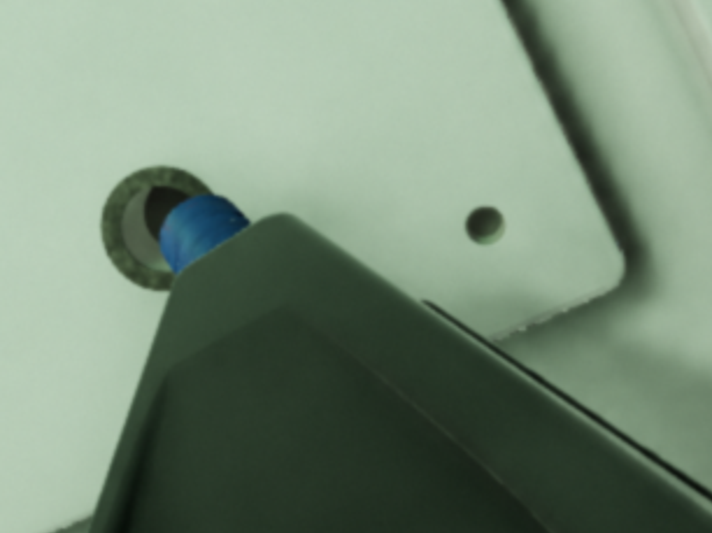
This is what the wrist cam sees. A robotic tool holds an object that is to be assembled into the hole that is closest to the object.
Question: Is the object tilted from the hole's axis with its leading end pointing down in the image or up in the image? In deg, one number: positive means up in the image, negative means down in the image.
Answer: 11
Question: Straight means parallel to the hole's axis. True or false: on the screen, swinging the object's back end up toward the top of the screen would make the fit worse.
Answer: False
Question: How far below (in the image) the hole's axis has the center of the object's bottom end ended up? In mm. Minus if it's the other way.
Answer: -1
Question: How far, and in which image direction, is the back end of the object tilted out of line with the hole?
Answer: 28° to the right
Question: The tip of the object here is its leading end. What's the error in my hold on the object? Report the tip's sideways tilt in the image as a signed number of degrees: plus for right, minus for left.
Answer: -28°
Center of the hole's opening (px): (162, 229)
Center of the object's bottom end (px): (200, 233)
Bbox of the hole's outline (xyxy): [119, 185, 205, 272]
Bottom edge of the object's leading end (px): (198, 274)
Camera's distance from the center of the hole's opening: 11.2 cm
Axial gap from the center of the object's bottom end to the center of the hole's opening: 8 mm
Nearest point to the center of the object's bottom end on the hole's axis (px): (143, 243)
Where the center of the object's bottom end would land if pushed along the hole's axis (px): (215, 219)
